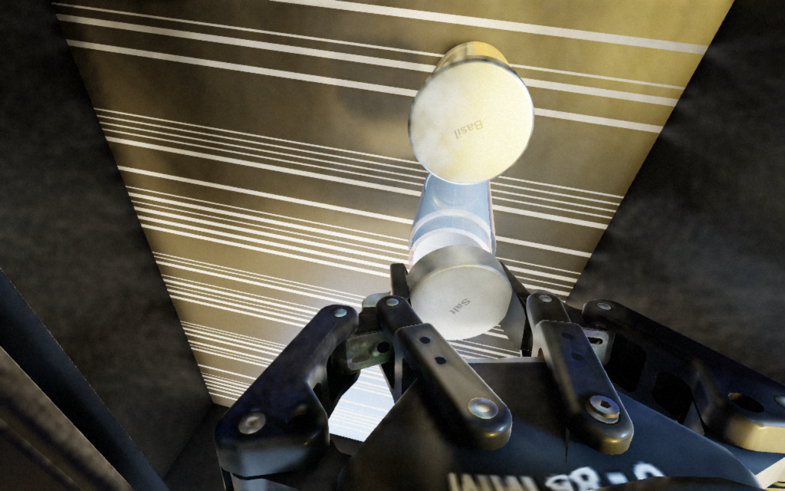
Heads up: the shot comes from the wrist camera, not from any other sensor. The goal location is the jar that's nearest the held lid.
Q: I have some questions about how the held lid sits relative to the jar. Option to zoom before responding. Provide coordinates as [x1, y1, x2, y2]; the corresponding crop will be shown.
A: [390, 170, 570, 350]
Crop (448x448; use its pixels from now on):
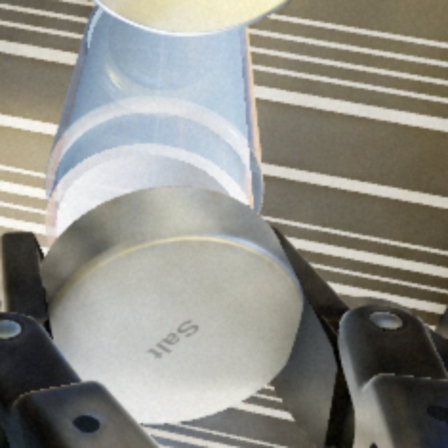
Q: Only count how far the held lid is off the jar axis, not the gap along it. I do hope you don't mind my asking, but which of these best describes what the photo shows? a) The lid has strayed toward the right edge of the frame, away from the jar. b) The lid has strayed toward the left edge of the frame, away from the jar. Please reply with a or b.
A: a
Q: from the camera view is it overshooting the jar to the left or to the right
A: to the right
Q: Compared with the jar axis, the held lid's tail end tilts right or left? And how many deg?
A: Right, 13 deg
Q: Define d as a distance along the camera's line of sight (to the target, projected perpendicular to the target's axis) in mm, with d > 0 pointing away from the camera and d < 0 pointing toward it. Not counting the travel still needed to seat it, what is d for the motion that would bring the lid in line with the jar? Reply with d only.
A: -3
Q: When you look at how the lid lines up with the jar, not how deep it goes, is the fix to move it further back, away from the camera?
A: No
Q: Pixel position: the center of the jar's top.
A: x=150, y=198
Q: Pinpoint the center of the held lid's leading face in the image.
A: x=158, y=286
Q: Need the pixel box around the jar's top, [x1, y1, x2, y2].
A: [46, 106, 259, 278]
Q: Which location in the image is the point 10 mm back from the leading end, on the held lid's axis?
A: x=169, y=325
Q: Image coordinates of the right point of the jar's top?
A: x=260, y=207
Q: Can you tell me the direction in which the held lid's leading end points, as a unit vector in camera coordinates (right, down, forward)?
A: [-0.04, -0.57, 0.82]
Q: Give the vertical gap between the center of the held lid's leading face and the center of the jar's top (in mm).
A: 23 mm
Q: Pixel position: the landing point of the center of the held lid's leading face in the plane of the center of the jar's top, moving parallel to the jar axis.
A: x=163, y=211
